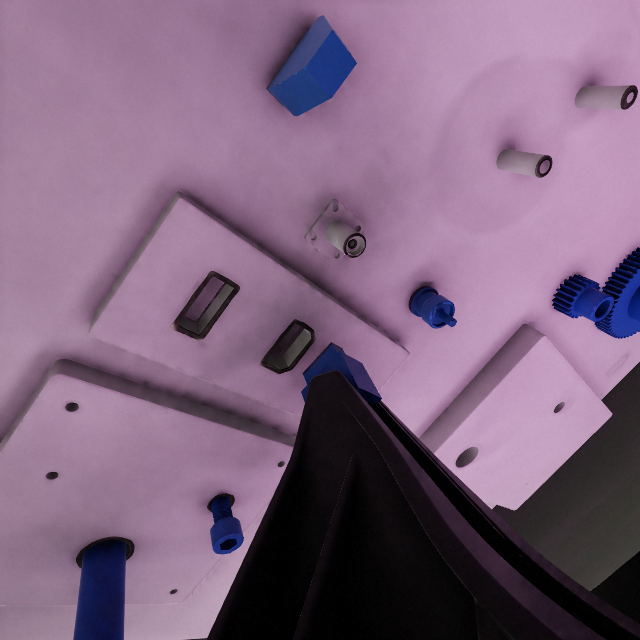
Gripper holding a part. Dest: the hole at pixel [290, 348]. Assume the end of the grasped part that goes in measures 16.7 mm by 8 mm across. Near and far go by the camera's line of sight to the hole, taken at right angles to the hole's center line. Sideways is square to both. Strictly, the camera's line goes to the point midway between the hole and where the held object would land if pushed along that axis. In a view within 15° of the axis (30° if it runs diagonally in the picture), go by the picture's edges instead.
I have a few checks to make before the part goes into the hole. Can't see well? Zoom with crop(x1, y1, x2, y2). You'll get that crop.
crop(220, 240, 400, 420)
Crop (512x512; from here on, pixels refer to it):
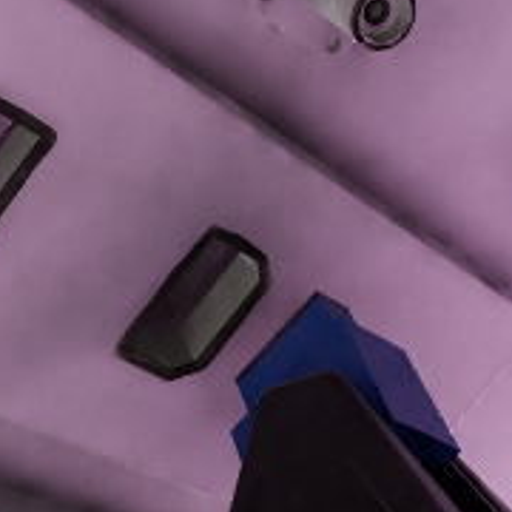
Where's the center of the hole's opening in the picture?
(199, 309)
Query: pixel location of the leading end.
(296, 345)
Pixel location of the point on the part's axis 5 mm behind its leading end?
(307, 371)
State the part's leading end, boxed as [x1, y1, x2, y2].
[239, 290, 347, 391]
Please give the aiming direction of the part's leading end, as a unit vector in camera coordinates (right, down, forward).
[-0.29, -0.57, 0.77]
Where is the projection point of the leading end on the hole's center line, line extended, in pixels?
(223, 348)
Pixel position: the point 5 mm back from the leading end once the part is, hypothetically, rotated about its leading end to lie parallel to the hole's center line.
(311, 367)
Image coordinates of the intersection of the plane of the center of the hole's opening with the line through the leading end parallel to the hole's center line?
(269, 308)
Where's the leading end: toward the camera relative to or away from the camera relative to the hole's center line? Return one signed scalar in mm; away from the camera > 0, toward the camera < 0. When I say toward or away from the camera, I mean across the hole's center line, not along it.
+6.6
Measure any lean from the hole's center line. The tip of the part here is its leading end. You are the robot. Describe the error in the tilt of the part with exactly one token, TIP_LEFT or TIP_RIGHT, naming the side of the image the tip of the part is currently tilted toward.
TIP_RIGHT
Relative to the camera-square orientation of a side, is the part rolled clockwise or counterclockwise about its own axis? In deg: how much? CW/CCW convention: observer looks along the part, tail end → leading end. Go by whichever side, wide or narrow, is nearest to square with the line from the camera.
Counterclockwise, 29.4°
